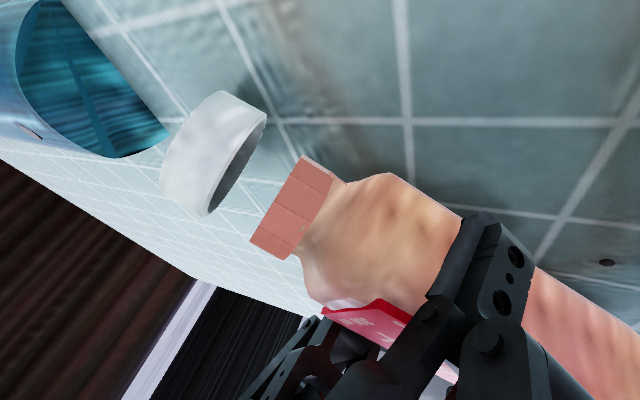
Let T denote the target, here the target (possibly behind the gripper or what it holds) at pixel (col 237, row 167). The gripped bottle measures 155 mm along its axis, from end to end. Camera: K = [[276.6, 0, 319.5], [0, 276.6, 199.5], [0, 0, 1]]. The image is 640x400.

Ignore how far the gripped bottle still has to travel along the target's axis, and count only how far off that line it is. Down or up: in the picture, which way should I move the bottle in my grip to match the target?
up

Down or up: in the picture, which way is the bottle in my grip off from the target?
down

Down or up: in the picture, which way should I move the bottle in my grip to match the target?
up
